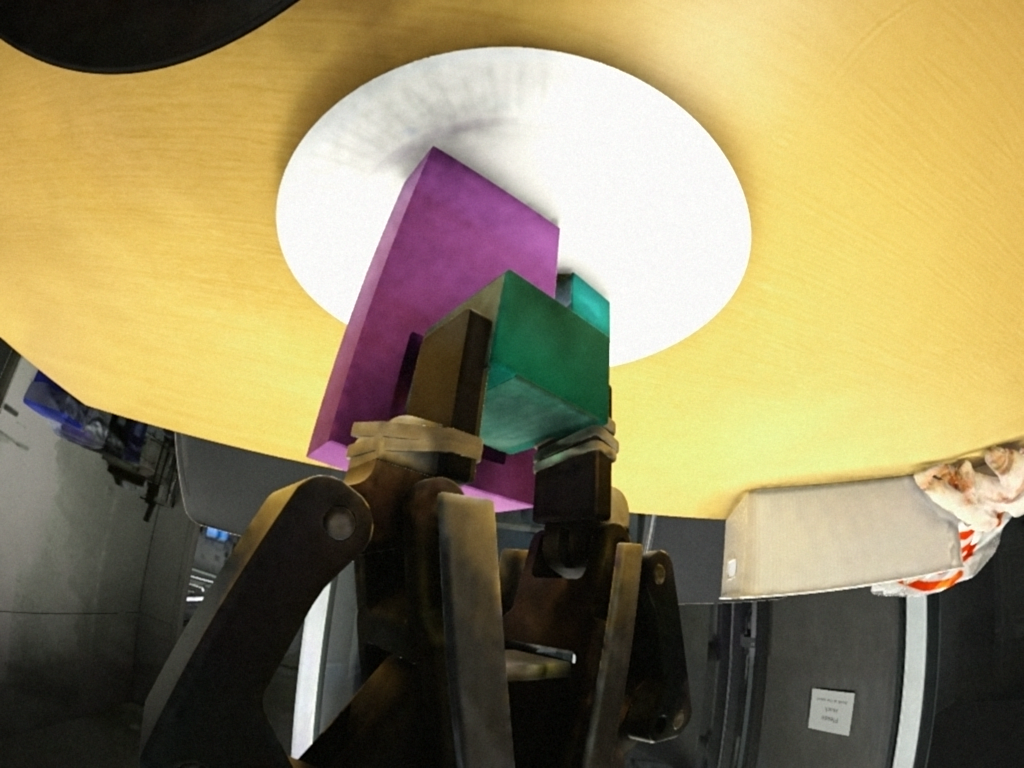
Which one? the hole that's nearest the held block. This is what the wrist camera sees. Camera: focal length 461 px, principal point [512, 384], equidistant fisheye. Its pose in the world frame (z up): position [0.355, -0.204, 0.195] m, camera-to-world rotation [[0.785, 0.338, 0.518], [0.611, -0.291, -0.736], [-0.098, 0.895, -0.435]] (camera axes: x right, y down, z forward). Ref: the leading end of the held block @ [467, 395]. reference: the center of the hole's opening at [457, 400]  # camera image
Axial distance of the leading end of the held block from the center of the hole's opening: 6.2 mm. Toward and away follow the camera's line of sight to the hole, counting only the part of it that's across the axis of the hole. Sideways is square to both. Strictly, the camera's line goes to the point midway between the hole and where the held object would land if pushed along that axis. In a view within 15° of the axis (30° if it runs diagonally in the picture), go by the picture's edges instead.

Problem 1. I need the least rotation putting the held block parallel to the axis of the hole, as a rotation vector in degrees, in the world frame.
[2, 0, 2]
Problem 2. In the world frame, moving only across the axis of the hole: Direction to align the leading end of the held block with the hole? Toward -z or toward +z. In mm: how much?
0.1 mm -z
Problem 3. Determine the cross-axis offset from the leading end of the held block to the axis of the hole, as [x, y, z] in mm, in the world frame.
[0.4, 0.0, -0.1]
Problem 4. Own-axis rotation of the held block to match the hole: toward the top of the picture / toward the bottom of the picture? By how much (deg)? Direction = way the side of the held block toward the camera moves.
1 degree down
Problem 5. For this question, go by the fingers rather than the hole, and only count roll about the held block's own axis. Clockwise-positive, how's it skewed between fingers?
+3°
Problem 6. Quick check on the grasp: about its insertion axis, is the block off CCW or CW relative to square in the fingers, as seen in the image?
CW
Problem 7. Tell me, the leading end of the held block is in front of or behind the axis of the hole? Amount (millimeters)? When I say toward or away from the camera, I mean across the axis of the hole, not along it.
0.3 mm in front
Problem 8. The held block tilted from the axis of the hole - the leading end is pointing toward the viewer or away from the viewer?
Toward
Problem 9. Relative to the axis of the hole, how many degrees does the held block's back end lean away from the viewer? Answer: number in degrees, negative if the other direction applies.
3
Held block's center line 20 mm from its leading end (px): [510, 373]
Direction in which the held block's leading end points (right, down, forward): [-0.64, 0.30, 0.71]
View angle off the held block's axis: 40 degrees
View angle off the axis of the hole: 36 degrees
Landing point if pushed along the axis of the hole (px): [456, 400]
